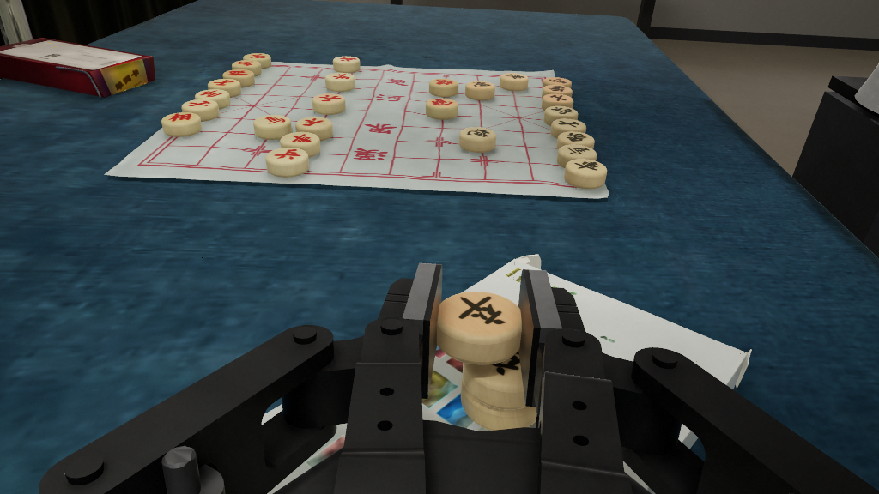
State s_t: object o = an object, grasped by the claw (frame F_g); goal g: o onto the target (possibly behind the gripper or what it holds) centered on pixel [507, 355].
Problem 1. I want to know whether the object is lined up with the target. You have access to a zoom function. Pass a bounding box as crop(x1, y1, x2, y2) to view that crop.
crop(370, 250, 610, 490)
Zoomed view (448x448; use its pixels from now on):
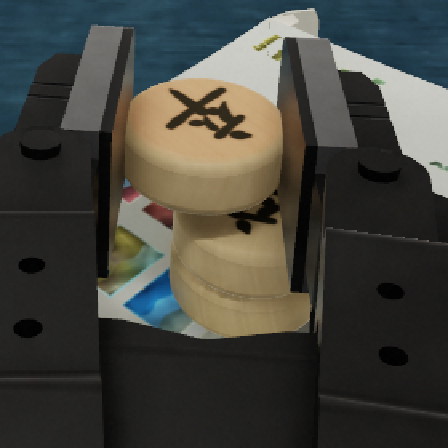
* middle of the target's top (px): (255, 198)
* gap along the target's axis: 4.8 mm
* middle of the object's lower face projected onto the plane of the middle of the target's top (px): (199, 192)
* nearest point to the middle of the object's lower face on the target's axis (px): (258, 175)

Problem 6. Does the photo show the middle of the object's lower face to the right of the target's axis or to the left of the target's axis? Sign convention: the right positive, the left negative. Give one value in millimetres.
-9.0

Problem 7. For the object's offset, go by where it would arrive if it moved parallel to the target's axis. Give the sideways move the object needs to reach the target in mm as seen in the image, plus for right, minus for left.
+9.0 mm

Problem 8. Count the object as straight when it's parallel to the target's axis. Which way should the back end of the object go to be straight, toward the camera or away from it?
Toward the camera, by 5°.
